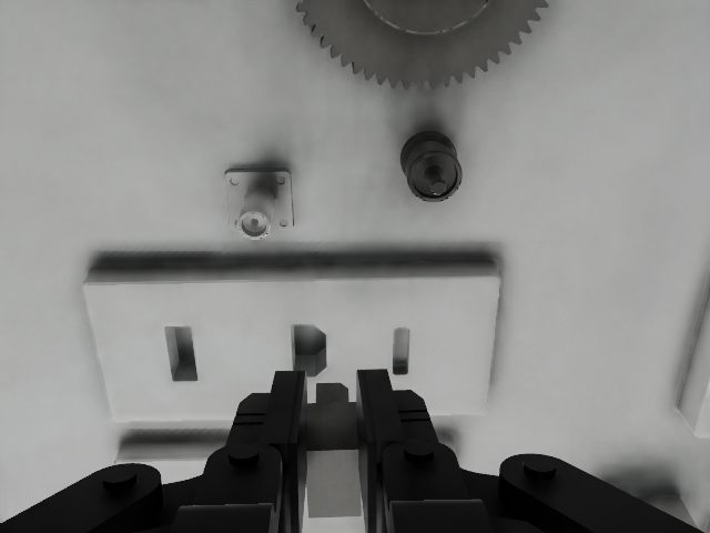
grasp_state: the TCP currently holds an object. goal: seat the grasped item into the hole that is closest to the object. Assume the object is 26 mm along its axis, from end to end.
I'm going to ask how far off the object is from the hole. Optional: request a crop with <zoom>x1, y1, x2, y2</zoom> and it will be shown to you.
<zoom>180, 250, 450, 520</zoom>
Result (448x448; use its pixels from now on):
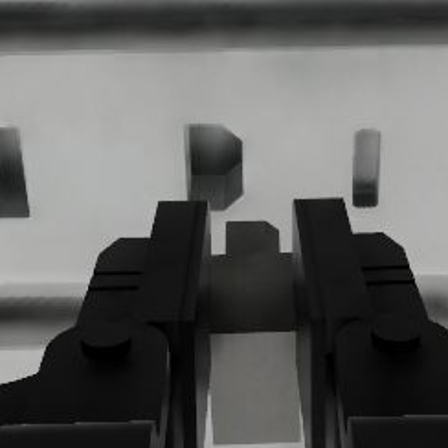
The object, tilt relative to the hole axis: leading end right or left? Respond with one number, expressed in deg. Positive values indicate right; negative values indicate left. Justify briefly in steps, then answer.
Leading end at [254, 262]
20 mm back along its center line: [254, 358]
If it were straight, that would be at [253, 355]
The difference has a component of 0.9 px right
At about 7.13 px/mm, that's 0.9 / 7.13 = 0.1 mm
Its rear end leans asin(0.1 / 20) = 0° that way
=> 0
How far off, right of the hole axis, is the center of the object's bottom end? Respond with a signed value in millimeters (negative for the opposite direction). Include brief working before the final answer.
Leading end at [254, 262], hole at [214, 168]
Gap along the axis ≈ 27.8 mm
Pushed straight in, it lands at [254, 159]
Its miss has a component of 40.0 px right
Scale that way ≈ 5.65 px/mm
Offset = 40.0 / 5.65 = 7.1 mm
=> 7.1
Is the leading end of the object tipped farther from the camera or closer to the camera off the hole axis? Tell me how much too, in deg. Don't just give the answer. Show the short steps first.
Leading end at [254, 262]
20 mm back along its center line: [254, 358]
If it were straight, that would be at [253, 355]
The difference has a component of 2.5 px farther from the camera
At about 5.36 px/mm, that's 2.5 / 5.36 = 0.5 mm
Its rear end leans asin(0.5 / 20) = 1° that way, so its leading end points closer to the camera
=> 1° closer
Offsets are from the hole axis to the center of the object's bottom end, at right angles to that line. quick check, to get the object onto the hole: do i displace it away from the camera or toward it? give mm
away from the camera, 2.1 mm
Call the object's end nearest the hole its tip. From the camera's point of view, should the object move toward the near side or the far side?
Toward the far side.
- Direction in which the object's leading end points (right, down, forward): [-0.03, -0.49, 0.87]
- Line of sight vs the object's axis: 41°
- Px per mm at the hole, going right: 5.6
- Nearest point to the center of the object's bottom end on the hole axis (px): [208, 272]
